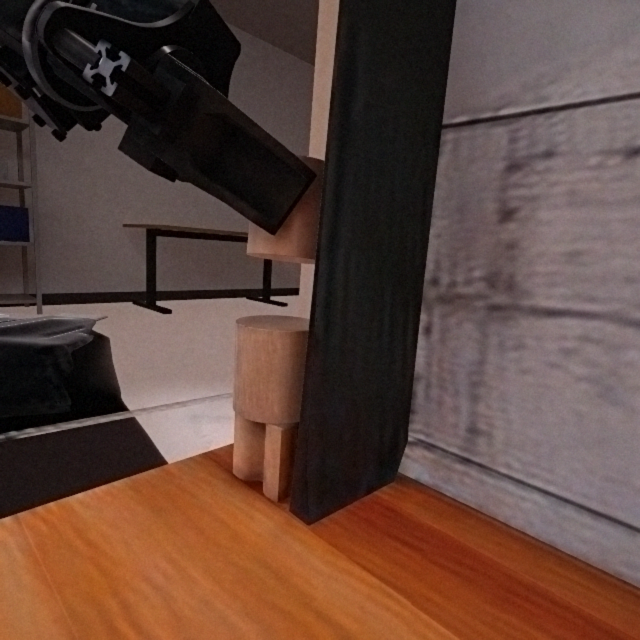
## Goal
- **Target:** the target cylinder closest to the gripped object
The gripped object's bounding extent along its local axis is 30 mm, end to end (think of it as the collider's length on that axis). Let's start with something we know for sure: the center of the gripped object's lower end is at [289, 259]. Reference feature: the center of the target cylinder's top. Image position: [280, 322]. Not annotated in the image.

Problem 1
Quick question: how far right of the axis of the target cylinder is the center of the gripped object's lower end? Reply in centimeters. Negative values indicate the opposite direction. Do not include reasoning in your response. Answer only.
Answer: +0.21

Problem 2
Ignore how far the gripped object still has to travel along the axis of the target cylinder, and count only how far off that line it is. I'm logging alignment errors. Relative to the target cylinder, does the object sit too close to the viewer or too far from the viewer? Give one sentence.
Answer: It sits too far from the viewer.

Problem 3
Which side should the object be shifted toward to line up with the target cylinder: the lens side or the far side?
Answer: the lens side

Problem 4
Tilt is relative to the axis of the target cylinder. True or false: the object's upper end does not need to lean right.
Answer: true

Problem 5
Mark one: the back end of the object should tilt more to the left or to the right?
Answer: left

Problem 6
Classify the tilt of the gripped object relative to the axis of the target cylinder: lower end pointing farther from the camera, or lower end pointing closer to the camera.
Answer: Closer

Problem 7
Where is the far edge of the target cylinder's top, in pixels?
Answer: [280, 315]

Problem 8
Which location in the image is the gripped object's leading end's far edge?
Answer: [289, 262]

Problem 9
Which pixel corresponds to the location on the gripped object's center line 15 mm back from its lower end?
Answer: [294, 214]

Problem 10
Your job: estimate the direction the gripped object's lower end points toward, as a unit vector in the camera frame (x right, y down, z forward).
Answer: [-0.11, 0.99, 0.06]

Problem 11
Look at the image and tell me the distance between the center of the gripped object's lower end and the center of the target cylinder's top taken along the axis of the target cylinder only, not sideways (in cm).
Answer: 2.08 cm

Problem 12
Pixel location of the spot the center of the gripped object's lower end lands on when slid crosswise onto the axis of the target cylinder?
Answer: [283, 259]

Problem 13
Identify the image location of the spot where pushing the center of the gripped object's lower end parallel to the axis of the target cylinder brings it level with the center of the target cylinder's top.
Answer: [286, 320]
